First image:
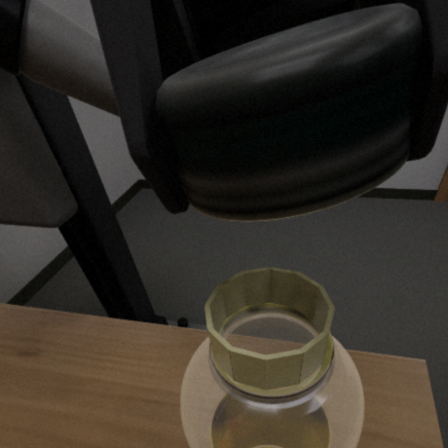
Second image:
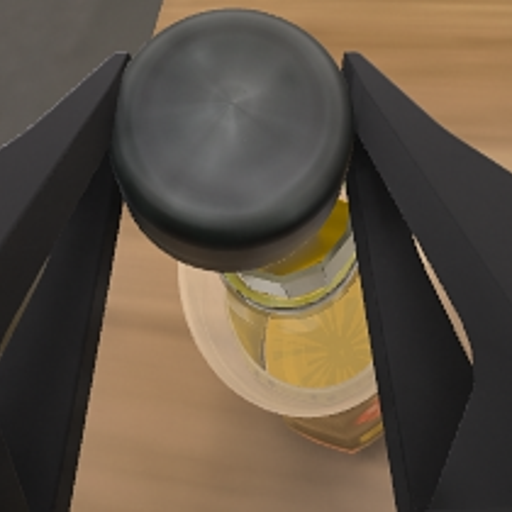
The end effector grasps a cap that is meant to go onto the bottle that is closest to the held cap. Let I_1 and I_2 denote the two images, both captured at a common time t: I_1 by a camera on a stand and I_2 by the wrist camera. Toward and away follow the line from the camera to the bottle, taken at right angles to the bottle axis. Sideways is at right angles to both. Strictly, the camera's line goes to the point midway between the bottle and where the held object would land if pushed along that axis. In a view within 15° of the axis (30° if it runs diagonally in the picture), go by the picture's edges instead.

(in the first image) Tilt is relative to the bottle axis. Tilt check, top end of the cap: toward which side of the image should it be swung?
Right

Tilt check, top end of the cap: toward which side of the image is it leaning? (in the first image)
Left

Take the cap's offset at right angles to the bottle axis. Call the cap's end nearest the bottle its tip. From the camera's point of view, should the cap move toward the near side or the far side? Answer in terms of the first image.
Toward the near side.

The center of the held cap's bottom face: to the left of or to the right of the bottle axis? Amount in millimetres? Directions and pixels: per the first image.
Right, 4 mm
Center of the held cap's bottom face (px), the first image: [289, 166]
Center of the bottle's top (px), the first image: [268, 306]
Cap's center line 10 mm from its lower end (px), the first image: [281, 105]
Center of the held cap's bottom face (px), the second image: [233, 147]
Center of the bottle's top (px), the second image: [280, 195]
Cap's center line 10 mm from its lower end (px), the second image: [232, 124]
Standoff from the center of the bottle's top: 35 mm
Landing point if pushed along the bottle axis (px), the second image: [262, 210]
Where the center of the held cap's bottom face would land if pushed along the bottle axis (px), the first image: [283, 299]

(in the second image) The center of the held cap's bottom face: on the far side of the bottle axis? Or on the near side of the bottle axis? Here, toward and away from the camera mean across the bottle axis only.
Near side
